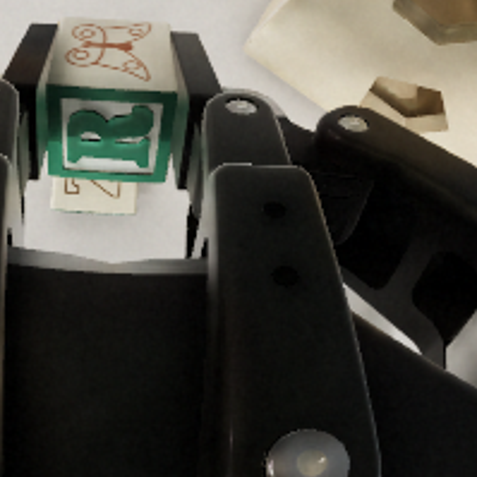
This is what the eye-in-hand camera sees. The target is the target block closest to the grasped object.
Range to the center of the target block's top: 16.2 cm

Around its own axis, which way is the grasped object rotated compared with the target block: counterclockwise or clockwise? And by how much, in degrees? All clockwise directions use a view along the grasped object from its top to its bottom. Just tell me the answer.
Clockwise, 2°

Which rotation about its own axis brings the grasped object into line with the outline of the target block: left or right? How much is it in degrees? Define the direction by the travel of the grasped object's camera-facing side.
Right, 2°
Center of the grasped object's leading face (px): [109, 141]

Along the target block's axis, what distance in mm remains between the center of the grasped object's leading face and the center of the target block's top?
Hard to tell when looking along the axis: probably 22 to 39 mm. A side view would settle it.

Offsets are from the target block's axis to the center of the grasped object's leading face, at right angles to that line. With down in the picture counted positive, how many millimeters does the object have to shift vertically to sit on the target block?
4 mm

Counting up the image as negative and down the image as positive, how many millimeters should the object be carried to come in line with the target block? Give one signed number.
+4 mm

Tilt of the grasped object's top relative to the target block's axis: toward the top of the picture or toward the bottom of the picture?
Up

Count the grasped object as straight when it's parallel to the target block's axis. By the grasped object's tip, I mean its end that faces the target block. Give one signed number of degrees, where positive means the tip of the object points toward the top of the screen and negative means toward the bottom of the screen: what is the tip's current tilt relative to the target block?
-36

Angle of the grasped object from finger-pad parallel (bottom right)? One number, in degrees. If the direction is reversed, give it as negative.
0
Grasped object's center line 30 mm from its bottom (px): [114, 49]
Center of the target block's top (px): [96, 169]
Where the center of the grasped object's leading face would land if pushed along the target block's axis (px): [98, 158]
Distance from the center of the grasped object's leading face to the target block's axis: 4 mm
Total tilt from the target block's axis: 36°
